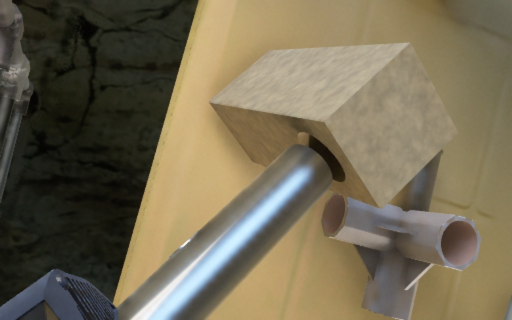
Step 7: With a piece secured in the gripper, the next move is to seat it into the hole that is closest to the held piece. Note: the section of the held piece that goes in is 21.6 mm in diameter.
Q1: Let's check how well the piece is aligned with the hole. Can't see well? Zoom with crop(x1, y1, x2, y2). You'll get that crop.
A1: crop(130, 20, 370, 260)
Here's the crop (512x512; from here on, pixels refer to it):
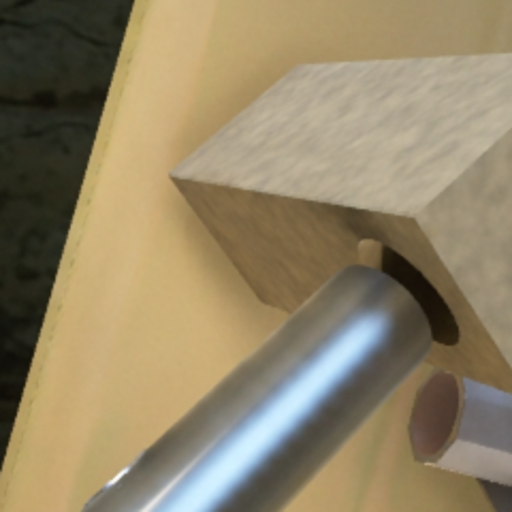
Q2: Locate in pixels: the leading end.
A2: (381, 315)
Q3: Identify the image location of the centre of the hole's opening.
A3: (407, 293)
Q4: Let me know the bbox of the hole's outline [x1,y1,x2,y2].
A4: [358, 239, 459, 345]
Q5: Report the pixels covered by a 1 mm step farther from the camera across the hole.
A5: 1.8
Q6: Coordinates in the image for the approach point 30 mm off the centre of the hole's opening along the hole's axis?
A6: (284, 407)
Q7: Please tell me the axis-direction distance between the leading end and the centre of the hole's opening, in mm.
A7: 6.3 mm
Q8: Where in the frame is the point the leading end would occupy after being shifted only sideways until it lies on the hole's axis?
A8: (382, 316)
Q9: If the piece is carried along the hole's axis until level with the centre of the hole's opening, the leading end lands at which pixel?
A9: (406, 291)
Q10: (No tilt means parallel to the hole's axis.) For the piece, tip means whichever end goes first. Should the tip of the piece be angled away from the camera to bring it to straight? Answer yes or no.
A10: no
